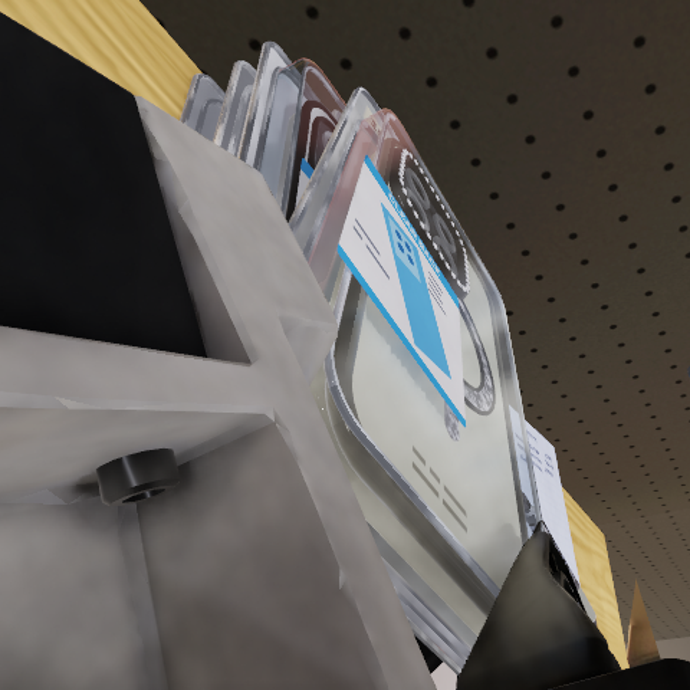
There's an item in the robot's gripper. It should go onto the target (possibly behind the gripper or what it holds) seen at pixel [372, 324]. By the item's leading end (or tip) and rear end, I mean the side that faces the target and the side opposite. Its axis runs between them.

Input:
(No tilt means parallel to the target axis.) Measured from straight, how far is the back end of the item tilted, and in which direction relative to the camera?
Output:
5°, away from the camera
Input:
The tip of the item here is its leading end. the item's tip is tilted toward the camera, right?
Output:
yes
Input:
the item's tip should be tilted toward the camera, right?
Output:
no
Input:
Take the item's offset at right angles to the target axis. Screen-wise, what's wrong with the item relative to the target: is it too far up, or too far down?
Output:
It's too far down on the screen.
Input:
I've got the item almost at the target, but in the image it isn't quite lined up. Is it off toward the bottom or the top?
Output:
bottom
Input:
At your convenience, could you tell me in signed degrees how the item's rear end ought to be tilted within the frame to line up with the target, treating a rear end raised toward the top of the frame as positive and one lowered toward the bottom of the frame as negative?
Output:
-7°
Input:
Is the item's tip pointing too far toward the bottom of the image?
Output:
Yes
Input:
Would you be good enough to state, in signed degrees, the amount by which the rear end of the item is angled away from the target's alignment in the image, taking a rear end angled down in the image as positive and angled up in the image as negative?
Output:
-7°
